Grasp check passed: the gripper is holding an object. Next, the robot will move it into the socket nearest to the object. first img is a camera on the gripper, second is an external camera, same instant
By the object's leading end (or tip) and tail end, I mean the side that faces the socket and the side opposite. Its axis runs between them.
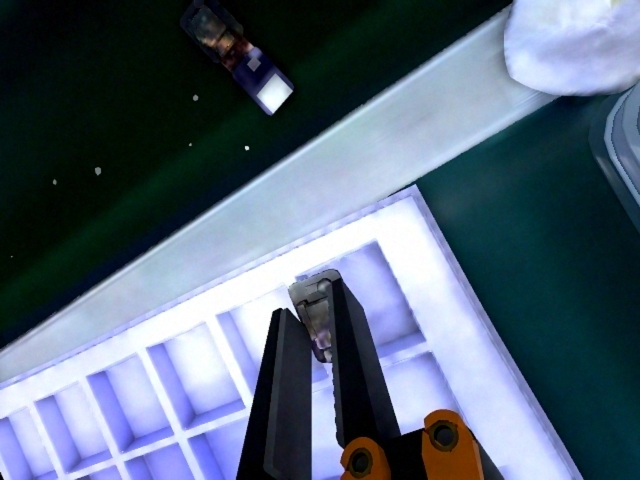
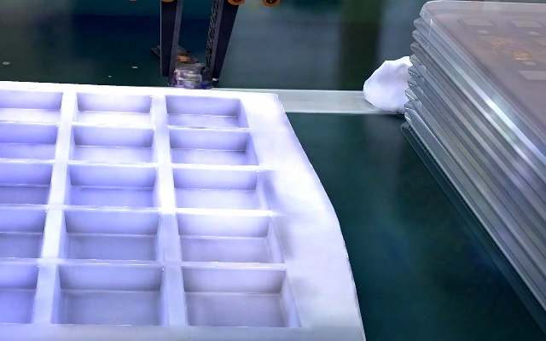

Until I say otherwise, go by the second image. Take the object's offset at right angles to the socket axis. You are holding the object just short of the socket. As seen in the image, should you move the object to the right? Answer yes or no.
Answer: Yes

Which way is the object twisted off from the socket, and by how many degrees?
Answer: Clockwise, 4°

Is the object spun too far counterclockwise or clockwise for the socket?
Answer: Clockwise

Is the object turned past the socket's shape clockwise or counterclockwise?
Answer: clockwise

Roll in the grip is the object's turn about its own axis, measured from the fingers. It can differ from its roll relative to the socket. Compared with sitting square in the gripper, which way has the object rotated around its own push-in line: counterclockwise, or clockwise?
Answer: It has rotated clockwise, by 5 degrees.

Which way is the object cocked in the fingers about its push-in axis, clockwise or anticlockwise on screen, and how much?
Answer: clockwise, 5°

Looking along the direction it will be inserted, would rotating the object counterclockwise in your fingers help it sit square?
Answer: Yes

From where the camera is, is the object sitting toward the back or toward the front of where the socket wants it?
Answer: back
